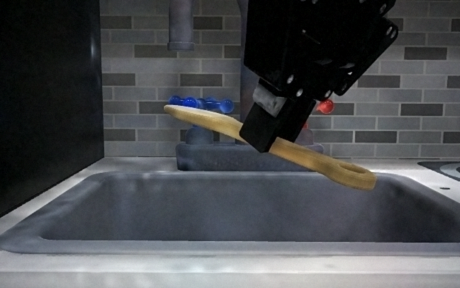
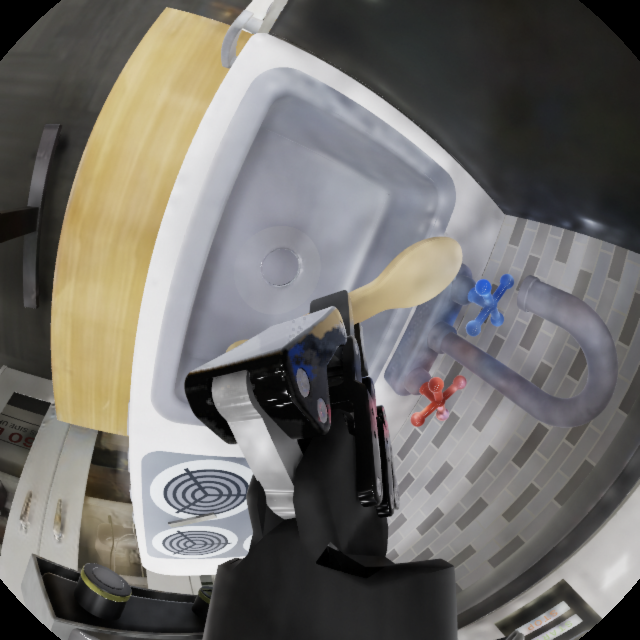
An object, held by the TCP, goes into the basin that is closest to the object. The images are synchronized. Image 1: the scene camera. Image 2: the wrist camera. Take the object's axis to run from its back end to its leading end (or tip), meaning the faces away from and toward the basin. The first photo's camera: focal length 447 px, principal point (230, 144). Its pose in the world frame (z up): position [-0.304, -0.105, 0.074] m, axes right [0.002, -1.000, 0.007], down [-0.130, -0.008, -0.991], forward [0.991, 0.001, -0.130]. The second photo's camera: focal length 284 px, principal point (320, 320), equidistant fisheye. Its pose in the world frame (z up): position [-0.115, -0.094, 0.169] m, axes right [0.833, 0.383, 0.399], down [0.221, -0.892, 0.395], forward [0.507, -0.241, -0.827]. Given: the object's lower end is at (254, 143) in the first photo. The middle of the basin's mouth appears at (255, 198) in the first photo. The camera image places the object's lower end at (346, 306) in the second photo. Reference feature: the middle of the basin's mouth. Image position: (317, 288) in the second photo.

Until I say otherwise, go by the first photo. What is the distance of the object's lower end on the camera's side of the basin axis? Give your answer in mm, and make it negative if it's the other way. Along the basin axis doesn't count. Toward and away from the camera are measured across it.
-2
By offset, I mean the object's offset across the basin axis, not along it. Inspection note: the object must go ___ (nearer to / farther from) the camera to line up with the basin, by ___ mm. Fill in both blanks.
Nearer to, 2 mm
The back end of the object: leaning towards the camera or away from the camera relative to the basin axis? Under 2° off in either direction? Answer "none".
towards
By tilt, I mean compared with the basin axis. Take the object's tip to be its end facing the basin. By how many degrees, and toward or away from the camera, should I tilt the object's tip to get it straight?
4.2 degrees, toward the camera.
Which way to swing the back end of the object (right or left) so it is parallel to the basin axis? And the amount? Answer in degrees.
13.8° left
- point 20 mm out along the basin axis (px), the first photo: (256, 168)
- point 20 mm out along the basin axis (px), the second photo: (330, 298)
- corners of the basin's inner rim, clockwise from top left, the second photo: (278, 81), (448, 192), (342, 421), (169, 407)
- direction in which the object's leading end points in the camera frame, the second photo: [-0.23, -0.57, 0.79]
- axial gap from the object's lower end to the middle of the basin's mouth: 36 mm
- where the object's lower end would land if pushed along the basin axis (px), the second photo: (321, 287)
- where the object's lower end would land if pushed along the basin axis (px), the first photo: (253, 198)
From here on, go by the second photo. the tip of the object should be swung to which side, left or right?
left
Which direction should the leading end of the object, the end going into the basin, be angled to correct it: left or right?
left
